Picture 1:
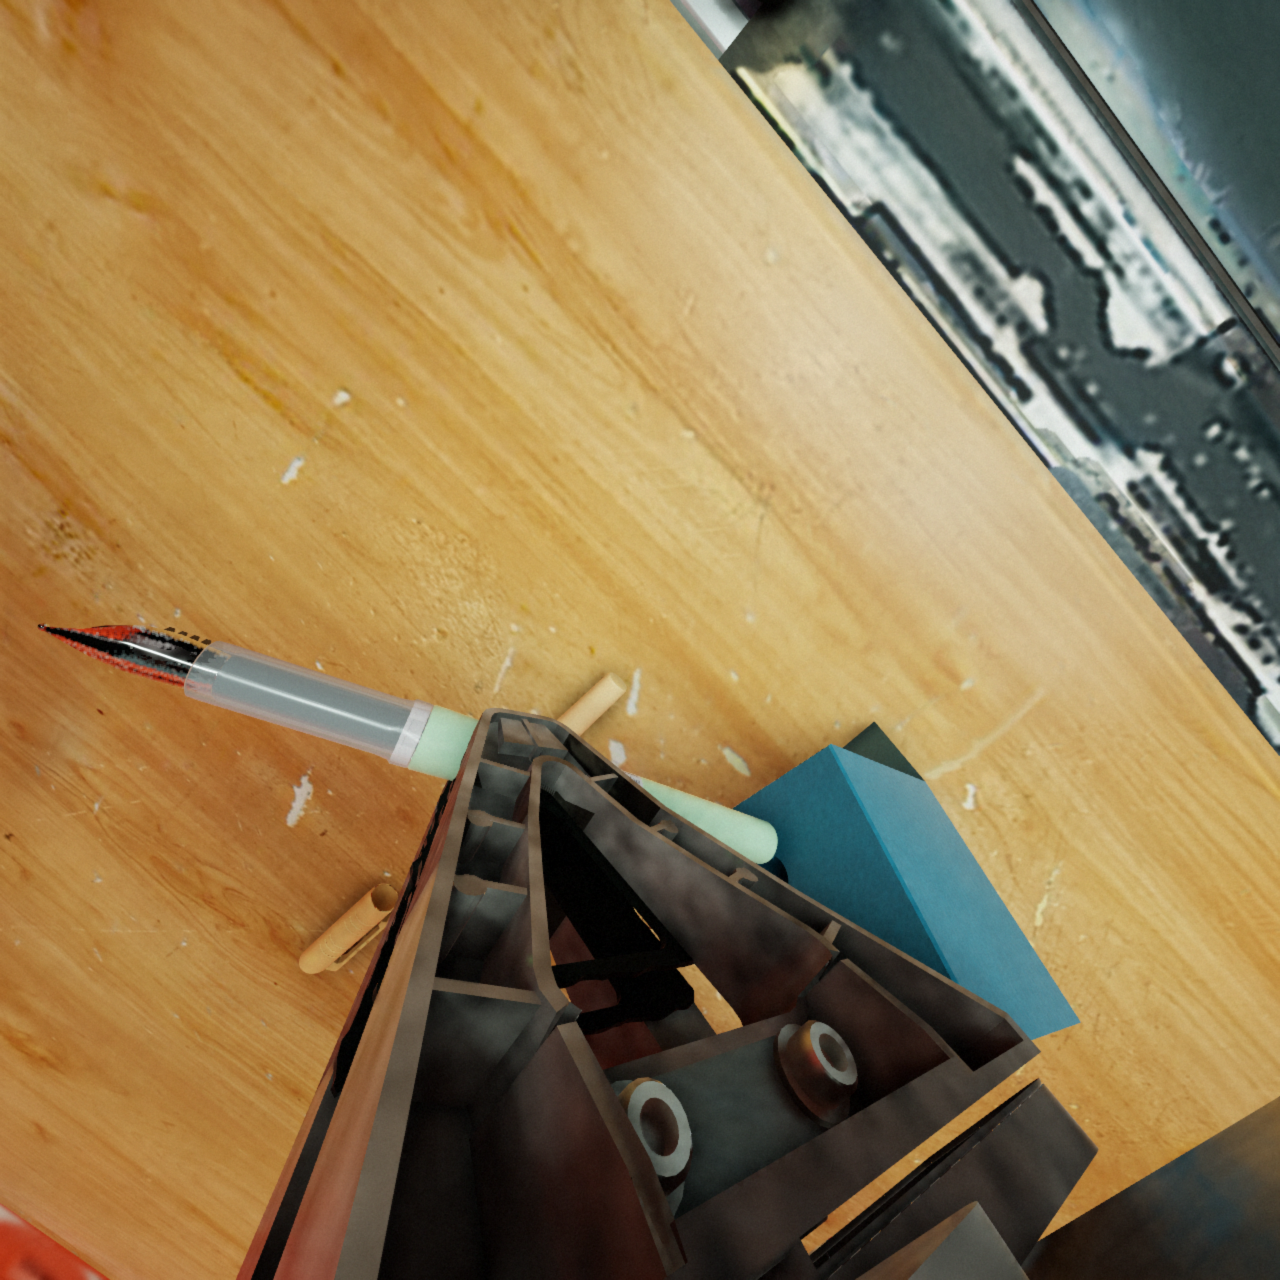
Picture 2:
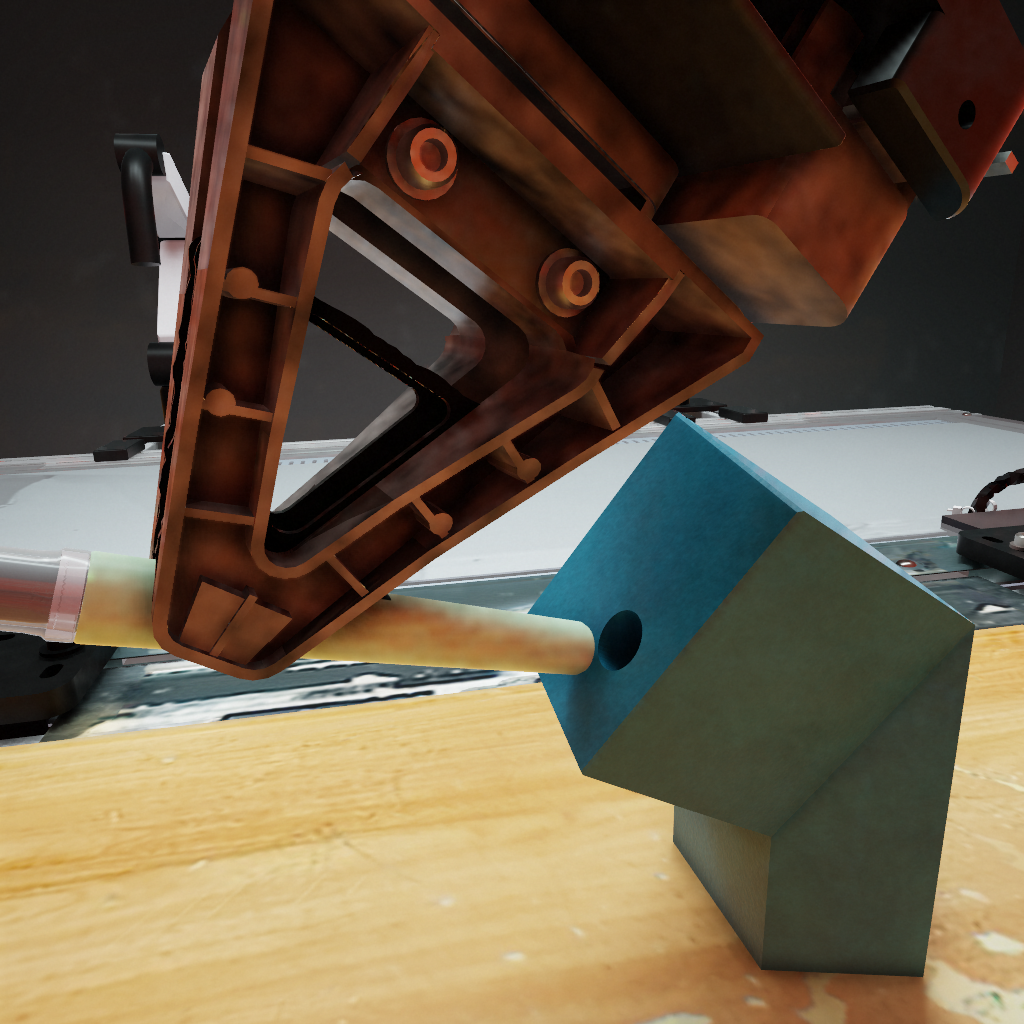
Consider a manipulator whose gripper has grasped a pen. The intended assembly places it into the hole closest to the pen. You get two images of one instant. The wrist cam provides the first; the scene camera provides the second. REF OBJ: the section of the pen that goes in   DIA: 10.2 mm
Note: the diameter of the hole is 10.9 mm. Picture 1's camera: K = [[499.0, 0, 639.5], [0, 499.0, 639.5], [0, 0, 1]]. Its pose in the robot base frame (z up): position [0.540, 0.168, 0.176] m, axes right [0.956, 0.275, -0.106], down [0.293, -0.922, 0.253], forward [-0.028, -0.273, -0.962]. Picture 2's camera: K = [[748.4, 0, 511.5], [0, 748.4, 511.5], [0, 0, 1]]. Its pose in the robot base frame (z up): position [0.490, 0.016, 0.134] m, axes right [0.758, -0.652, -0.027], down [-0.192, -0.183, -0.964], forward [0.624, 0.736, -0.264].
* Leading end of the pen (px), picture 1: (765, 843)
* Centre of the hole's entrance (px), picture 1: (767, 879)
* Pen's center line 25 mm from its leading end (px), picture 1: (674, 815)
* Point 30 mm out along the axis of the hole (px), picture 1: (672, 869)
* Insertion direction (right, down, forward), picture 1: [0.76, 0.34, 0.56]
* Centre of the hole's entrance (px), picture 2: (619, 640)
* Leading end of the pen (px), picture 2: (580, 648)
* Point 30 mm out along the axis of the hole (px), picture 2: (478, 576)
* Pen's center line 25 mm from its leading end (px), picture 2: (457, 635)
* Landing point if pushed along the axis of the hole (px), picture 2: (589, 652)
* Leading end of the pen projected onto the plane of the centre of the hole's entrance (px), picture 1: (771, 844)

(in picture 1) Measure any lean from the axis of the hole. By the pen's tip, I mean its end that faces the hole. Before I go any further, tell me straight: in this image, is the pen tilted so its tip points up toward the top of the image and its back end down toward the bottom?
No

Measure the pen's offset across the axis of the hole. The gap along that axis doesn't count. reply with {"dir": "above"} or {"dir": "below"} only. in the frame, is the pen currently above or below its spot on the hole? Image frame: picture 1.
{"dir": "above"}

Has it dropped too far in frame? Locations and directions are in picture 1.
No

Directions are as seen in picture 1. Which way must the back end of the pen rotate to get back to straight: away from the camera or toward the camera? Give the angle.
Toward the camera, 12°

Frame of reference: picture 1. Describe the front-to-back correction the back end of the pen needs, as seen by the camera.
Leaning toward the camera

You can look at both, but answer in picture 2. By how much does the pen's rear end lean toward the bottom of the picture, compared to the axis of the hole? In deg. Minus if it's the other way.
+14
